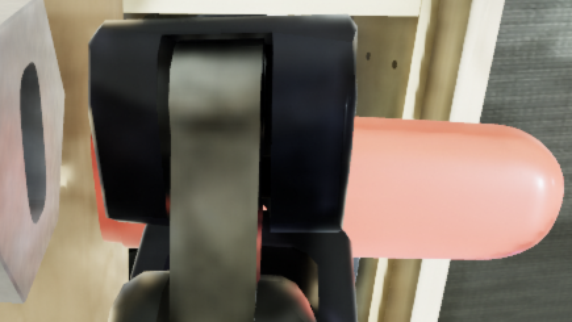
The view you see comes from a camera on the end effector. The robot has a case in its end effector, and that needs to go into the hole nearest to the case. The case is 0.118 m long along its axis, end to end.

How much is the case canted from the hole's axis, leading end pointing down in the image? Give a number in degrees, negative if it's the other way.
0

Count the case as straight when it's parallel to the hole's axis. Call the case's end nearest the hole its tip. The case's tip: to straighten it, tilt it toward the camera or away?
Toward, by 9°.

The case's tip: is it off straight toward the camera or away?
Away, by 9°.

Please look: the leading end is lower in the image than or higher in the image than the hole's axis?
Lower

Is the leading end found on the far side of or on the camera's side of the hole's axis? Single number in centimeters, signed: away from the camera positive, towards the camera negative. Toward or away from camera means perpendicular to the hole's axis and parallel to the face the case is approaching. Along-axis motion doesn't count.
2.30

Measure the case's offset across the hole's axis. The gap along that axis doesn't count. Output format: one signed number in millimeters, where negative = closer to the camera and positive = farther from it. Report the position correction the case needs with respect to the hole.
-23.0

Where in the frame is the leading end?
(103, 179)

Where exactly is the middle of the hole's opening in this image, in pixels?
(34, 145)

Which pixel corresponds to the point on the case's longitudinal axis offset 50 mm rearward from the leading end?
(275, 185)

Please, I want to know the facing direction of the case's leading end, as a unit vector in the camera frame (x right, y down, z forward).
[-0.97, -0.03, 0.25]

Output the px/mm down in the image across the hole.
3.8

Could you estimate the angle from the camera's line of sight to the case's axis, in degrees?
73°

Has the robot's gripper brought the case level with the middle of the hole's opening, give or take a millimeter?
No

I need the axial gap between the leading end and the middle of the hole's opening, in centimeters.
1.55 cm

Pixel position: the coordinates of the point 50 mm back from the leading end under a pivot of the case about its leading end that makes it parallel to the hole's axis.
(273, 186)

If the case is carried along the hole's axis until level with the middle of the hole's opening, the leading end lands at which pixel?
(52, 177)
